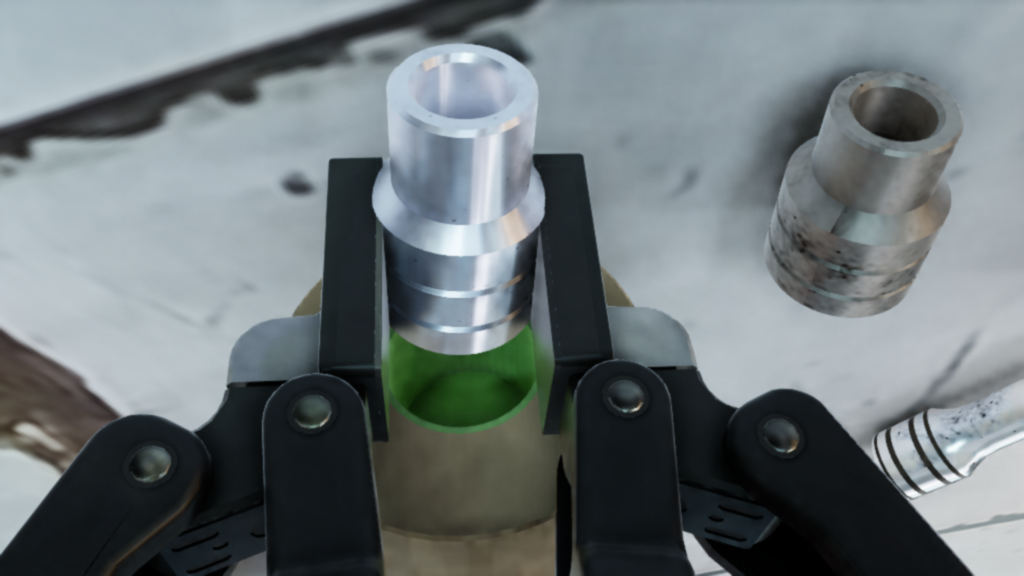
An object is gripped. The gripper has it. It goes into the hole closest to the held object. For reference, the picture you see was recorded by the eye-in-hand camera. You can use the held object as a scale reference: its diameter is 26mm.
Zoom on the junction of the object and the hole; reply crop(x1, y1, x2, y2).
crop(260, 0, 750, 490)
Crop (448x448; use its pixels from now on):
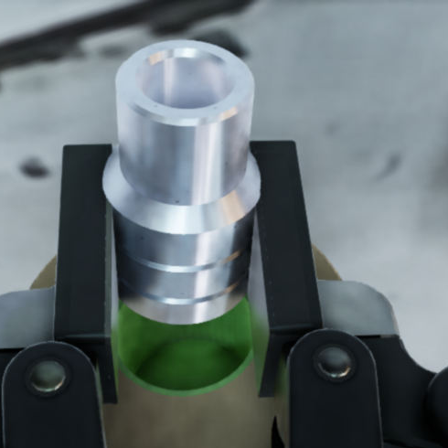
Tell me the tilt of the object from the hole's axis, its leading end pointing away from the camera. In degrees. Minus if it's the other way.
-3.2
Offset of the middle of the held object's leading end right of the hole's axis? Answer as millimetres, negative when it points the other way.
1
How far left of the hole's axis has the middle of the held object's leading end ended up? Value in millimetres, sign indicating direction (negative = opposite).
-1
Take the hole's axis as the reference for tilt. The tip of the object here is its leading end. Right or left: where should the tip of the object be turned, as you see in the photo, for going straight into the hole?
right
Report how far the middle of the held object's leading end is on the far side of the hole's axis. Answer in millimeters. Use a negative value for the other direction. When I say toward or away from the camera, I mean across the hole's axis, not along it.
4
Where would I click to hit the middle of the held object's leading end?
(180, 269)
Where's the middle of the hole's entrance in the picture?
(184, 327)
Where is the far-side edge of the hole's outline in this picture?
(178, 271)
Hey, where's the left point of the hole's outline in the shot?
(113, 336)
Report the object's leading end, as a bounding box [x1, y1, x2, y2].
[108, 218, 252, 327]
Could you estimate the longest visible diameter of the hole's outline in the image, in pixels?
142
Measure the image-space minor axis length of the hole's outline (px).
118
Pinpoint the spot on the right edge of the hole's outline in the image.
(254, 319)
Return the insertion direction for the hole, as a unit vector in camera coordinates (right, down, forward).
[0.02, 0.61, 0.79]
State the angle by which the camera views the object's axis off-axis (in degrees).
40.9
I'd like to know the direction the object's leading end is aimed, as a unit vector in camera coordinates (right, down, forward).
[-0.06, 0.66, 0.75]
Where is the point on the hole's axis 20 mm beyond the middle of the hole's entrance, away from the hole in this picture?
(177, 263)
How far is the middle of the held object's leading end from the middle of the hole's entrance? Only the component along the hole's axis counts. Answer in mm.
13 mm
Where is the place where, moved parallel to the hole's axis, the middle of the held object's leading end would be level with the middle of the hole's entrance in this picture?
(185, 309)
